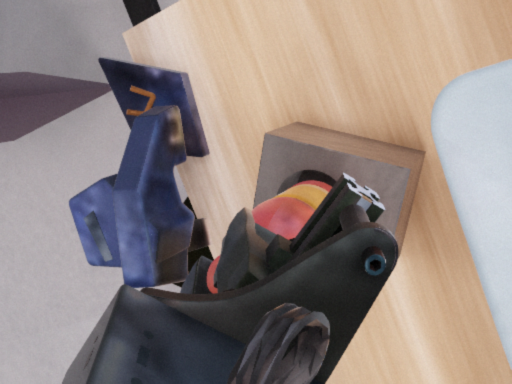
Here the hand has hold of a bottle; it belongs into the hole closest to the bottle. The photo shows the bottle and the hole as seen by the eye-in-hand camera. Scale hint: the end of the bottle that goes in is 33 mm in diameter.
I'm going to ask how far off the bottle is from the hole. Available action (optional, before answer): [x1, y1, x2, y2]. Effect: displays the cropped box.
[200, 110, 380, 290]
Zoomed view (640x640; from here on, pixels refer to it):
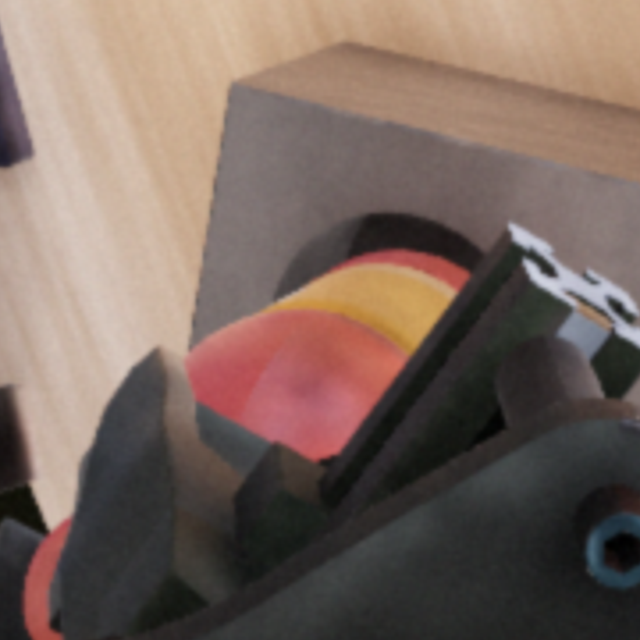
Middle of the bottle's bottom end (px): x=403, y=371
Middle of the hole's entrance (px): x=395, y=347
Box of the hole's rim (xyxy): [269, 212, 528, 477]
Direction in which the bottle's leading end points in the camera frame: [0.31, -0.15, 0.94]
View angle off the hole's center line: 24°
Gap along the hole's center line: 3.4 mm
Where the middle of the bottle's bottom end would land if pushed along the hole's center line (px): x=411, y=365

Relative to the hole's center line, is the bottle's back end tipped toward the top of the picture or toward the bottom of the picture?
Up

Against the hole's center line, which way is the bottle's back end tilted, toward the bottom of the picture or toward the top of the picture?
Up

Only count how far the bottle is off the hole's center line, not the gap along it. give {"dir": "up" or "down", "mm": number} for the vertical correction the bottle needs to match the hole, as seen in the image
{"dir": "up", "mm": 2.2}

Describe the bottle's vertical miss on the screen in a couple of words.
Too far down
